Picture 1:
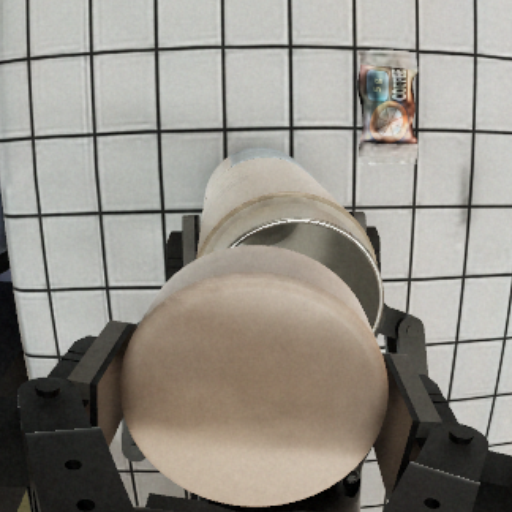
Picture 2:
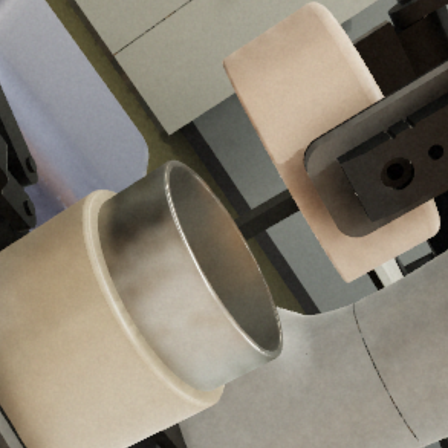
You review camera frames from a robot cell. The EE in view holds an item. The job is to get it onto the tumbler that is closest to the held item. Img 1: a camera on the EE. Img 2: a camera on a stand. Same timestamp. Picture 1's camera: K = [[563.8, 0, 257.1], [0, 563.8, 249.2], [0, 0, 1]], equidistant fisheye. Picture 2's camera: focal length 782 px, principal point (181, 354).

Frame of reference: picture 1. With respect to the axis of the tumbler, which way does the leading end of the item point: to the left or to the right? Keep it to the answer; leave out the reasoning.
right
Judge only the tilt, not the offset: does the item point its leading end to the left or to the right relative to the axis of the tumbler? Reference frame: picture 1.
right
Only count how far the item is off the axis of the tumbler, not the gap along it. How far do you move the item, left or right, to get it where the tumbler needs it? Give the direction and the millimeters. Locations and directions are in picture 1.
14.3 mm right
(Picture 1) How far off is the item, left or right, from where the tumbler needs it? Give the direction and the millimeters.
14.3 mm left
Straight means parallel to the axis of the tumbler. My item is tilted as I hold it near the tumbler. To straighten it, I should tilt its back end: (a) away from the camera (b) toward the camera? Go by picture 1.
a
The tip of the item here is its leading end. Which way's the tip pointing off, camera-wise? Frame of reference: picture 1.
Away from the camera.
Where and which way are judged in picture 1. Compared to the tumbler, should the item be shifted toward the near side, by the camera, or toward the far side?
Toward the near side, 3.1 mm.
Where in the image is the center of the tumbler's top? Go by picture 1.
(295, 307)
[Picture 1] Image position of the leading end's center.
(255, 358)
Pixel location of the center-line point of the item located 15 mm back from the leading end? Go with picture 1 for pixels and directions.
(254, 384)
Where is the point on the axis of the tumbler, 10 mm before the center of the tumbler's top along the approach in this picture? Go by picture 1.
(299, 320)
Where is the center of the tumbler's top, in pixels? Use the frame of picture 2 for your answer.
(228, 257)
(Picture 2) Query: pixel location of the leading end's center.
(286, 174)
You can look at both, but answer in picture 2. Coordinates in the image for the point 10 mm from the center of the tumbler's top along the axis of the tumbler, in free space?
(262, 238)
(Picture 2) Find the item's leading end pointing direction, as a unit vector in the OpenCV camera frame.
[-0.84, 0.47, 0.26]
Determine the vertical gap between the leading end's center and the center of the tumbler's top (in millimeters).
21.2
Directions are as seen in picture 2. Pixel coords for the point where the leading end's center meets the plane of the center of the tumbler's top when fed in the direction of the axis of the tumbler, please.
(215, 215)
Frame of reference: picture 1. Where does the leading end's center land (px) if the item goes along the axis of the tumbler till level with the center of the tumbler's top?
(251, 326)
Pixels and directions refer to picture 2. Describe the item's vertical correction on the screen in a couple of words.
Move it down
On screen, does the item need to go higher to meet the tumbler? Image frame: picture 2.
No
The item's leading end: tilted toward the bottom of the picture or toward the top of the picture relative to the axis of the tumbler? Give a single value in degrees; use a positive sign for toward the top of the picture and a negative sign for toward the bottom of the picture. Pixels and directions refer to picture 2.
-1
